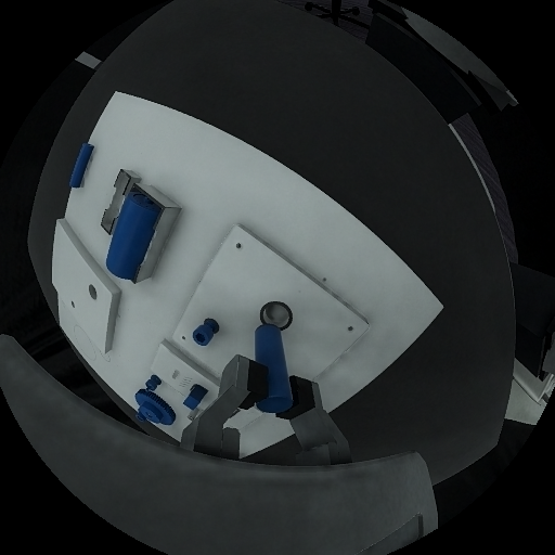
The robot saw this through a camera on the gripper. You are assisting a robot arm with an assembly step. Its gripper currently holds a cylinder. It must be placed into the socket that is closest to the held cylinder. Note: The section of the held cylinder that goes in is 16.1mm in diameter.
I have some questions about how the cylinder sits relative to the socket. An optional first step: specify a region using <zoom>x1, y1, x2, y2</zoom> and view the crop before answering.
<zoom>180, 270, 360, 450</zoom>
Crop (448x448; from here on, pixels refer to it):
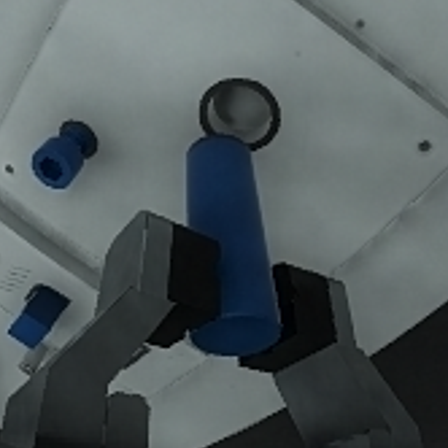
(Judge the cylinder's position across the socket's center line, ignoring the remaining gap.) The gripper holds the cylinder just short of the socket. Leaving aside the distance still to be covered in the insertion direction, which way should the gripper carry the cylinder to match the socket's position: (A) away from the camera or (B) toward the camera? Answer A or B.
B
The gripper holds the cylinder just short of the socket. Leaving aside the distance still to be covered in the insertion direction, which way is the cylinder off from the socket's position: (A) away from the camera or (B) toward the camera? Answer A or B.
A
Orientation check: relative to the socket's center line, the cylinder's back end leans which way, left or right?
right
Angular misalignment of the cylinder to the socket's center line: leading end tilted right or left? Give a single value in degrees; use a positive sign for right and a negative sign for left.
-15
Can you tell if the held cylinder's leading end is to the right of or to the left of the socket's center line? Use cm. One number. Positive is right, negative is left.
-0.14
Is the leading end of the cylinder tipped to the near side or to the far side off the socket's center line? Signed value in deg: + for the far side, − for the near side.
-6
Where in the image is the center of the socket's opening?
(239, 116)
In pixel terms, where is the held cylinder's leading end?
(218, 157)
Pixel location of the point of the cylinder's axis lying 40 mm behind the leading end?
(230, 294)
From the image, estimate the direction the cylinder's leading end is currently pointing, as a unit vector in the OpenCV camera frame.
[-0.09, -0.43, 0.90]
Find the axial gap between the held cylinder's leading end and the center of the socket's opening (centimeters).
1.41 cm
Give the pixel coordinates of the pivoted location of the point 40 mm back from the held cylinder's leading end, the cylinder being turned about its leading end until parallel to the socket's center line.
(178, 268)
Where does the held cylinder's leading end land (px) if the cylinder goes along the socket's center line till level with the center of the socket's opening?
(228, 131)
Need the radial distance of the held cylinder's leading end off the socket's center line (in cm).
0.56 cm
